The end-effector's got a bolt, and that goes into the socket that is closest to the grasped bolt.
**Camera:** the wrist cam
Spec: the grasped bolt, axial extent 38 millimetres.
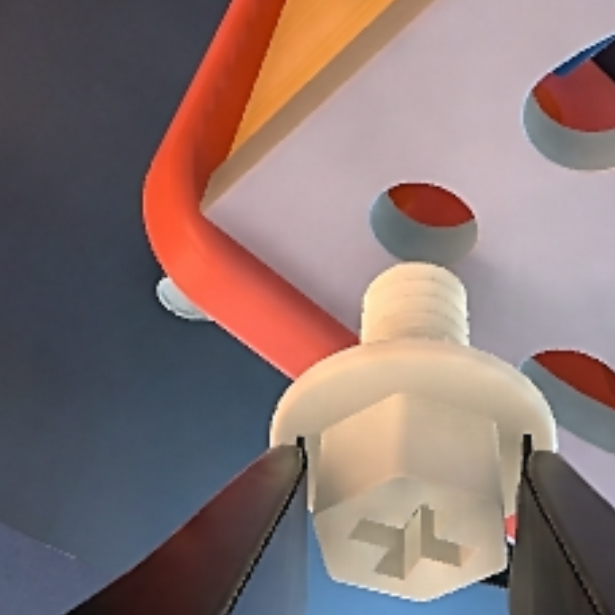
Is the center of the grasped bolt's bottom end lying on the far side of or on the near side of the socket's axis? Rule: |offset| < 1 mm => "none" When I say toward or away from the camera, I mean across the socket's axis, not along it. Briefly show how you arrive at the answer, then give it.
Leading end at (418, 290), socket at (423, 226)
Gap along the axis ≈ 5.5 mm
Pushed straight in, it lands at (425, 264)
Its miss has a component of 35.1 px to the far side
Scale that way ≈ 5.12 px/mm
Offset = 35.1 / 5.12 = 6.9 mm
So: Far side

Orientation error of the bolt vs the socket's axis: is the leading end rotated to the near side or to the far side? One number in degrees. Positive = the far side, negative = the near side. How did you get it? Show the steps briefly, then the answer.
If it were straight, the bolt would be seen about 46° from end-on
It's seen about 42° from end-on
Its rear end leans 46 - 42 = 4° to the near side, so its leading end points to the far side
So: +4

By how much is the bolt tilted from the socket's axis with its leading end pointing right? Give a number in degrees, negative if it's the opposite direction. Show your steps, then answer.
Leading end at (418, 290)
30 mm back along its center line: (416, 474)
If it were straight, that would be at (366, 477)
The difference has a component of 47.5 px right
At about 8.92 px/mm, that's 47.5 / 8.92 = 5.3 mm
Its rear end leans asin(5.3 / 30) = 10° that way, so its leading end points left
So: -10

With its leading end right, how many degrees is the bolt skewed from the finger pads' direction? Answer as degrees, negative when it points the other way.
0

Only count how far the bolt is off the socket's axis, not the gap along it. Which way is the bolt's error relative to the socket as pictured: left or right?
Right

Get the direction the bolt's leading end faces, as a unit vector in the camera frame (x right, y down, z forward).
[0.01, -0.54, 0.84]
